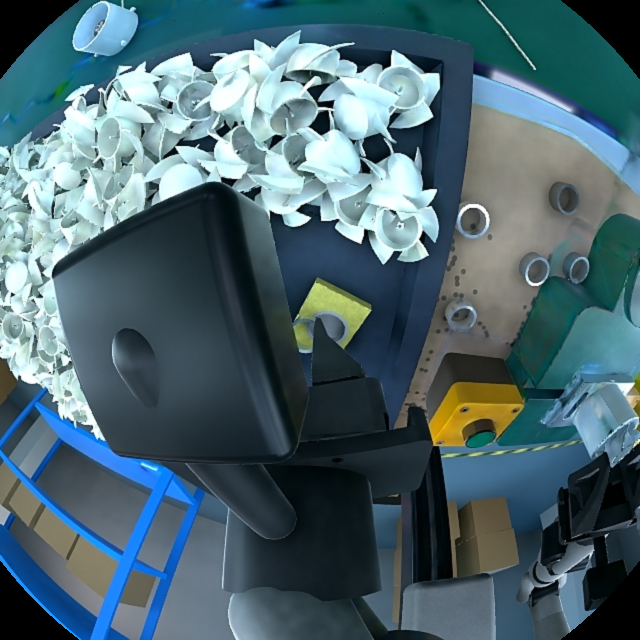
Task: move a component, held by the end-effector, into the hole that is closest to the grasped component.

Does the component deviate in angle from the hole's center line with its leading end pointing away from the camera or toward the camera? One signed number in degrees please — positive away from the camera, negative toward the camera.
20
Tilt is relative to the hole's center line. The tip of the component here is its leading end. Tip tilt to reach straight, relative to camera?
20° toward the camera.
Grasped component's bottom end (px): (307, 331)
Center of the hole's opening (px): (327, 329)
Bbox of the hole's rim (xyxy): [310, 313, 344, 343]
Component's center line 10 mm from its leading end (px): (305, 335)
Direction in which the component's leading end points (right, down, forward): [0.11, -0.20, 0.97]
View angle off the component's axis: 17 deg
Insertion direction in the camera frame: [0.13, -0.52, 0.84]
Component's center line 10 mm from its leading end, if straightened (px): (304, 340)
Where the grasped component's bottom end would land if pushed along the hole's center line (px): (309, 325)
